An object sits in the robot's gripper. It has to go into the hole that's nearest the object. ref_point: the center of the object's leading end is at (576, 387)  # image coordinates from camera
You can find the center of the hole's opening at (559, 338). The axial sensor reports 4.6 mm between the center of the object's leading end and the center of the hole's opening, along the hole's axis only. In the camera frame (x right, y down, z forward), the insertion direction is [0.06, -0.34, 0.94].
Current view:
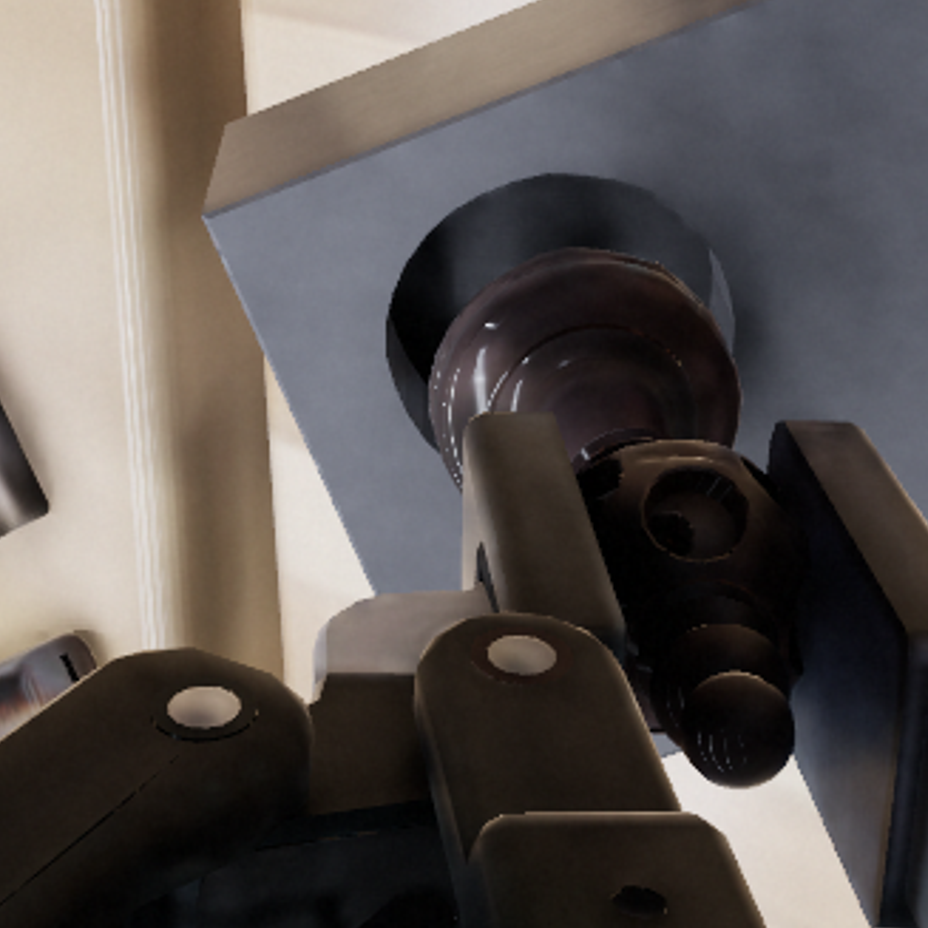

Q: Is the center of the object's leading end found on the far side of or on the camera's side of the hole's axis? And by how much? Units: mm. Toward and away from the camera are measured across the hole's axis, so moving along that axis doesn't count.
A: far side, 3.4 mm
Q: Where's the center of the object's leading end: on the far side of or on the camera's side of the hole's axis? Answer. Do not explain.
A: far side
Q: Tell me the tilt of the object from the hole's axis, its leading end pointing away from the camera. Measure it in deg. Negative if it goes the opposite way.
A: 2.2
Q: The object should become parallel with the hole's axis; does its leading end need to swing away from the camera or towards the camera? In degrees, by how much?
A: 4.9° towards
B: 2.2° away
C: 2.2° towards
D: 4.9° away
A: C
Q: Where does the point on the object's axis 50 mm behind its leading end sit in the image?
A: (697, 618)
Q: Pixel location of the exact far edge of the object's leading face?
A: (604, 523)
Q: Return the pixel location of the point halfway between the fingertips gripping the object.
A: (653, 522)
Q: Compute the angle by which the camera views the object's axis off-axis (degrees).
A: 21.9°
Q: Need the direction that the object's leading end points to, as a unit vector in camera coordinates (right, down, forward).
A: [-0.03, -0.28, 0.96]
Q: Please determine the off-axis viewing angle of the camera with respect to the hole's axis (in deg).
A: 21.9°
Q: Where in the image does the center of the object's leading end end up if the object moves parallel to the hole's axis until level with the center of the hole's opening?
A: (573, 369)
